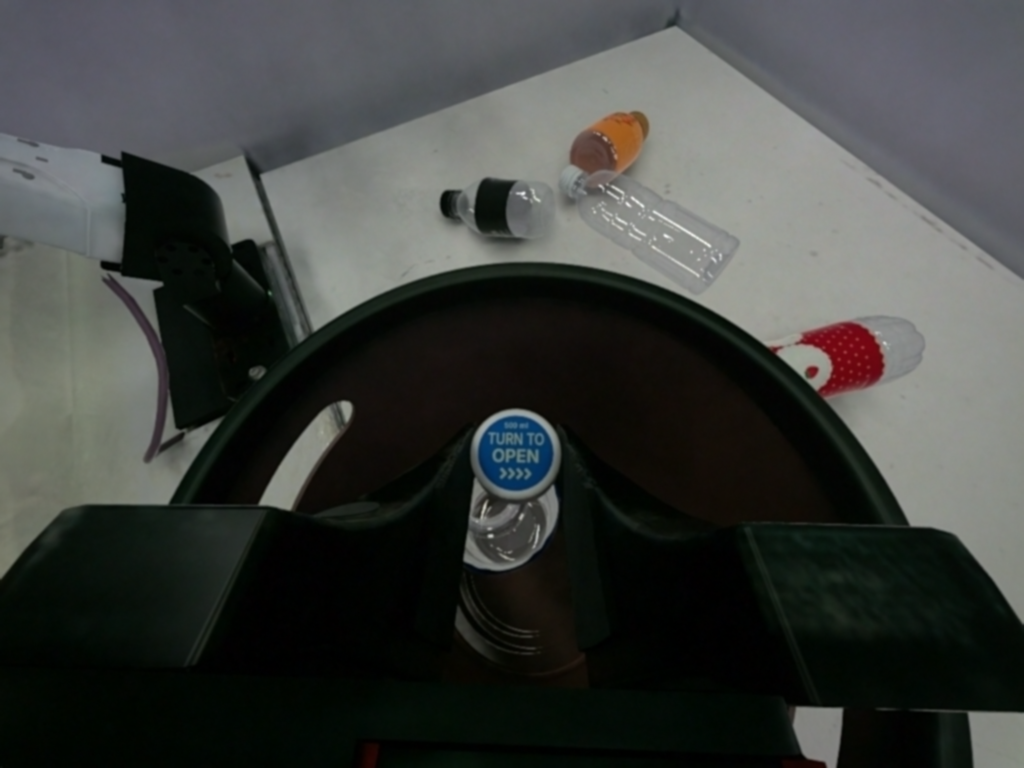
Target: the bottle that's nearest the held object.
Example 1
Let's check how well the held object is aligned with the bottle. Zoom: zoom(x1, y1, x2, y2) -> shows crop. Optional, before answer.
zoom(400, 330, 660, 590)
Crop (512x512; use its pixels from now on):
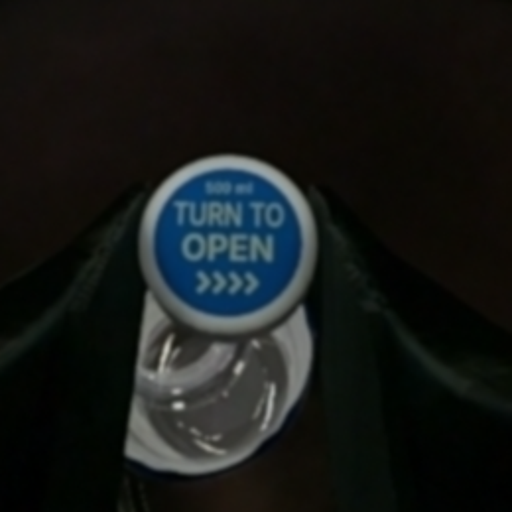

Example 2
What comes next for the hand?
Tilt the held object's top 3° toward the top of the picture, pivoting on its bottom. Shift the held object 12 mm to the left and 9 mm toward the bottom of the picture. Then push it straight on.

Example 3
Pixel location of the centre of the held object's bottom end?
(229, 255)

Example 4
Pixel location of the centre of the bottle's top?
(165, 310)

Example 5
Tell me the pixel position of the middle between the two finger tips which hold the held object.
(229, 178)

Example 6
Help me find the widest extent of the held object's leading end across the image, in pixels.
170 px

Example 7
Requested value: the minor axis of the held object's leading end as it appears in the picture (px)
168 px

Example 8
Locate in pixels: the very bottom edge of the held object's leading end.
(229, 344)

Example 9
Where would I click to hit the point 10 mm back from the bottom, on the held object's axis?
(228, 245)

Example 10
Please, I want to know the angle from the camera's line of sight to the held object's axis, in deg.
10°

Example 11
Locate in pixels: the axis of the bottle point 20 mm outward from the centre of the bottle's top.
(151, 289)

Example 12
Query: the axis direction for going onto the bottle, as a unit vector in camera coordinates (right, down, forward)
[0.04, 0.41, 0.91]

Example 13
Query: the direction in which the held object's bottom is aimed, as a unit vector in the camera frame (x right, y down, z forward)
[0.03, 0.36, 0.93]

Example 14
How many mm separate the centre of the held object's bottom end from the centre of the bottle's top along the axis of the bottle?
Hard to tell when looking along the axis: about 2 to 18 mm. A side view would settle it.

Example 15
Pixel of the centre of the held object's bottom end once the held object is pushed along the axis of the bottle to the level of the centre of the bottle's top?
(230, 261)

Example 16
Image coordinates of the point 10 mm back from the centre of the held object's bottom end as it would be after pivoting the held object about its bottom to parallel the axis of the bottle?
(227, 242)

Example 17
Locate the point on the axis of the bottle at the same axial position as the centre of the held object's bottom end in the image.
(162, 305)
